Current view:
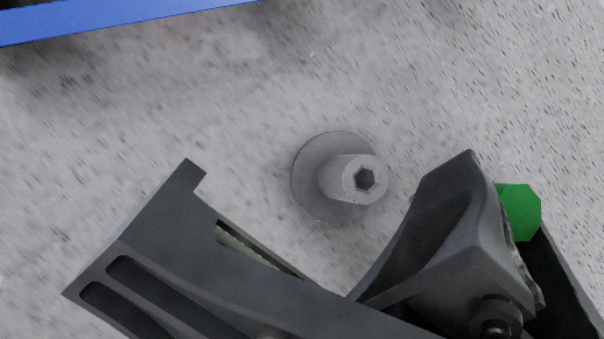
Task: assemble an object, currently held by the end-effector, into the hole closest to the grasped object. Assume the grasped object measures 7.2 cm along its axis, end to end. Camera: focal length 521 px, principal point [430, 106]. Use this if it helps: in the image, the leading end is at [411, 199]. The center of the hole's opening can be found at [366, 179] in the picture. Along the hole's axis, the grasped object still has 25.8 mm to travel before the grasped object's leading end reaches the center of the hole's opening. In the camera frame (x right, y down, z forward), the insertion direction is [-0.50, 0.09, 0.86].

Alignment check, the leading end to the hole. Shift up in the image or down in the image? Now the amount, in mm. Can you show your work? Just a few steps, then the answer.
Leading end at [411, 199], hole at [366, 179]
Gap along the axis ≈ 25.8 mm
Pushed straight in, it lands at [384, 195]
Its miss has a component of 14.5 px down in the image
Scale that way ≈ 2.29 px/mm
Offset = 14.5 / 2.29 = 6.3 mm
Final answer: Up, 6.3 mm
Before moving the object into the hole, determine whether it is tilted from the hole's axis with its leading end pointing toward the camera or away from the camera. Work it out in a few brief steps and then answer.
If it were straight, the object would be seen about 29° from end-on
It's seen about 25° from end-on
Its rear end leans 29 - 25 = 4° toward the camera, so its leading end points away from the camera
Final answer: Away
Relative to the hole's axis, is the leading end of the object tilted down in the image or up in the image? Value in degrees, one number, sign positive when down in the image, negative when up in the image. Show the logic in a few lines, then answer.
Leading end at [411, 199]
50 mm back along its center line: [477, 207]
If it were straight, that would be at [485, 209]
The difference has a component of 1.2 px up in the image
At about 3.18 px/mm, that's 1.2 / 3.18 = 0.4 mm
Its rear end leans asin(0.4 / 50) = 0° that way
Final answer: 0
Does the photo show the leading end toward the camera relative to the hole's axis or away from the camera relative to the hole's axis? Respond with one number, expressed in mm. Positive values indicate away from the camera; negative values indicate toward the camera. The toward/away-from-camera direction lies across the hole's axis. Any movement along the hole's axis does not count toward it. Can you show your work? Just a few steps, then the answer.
Leading end at [411, 199], hole at [366, 179]
Gap along the axis ≈ 25.8 mm
Pushed straight in, it lands at [384, 195]
Its miss has a component of 19.9 px away from the camera
Scale that way ≈ 2.06 px/mm
Offset = 19.9 / 2.06 = 9.7 mm
Final answer: +9.7
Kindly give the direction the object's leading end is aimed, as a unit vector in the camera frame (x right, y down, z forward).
[-0.45, 0.11, 0.89]
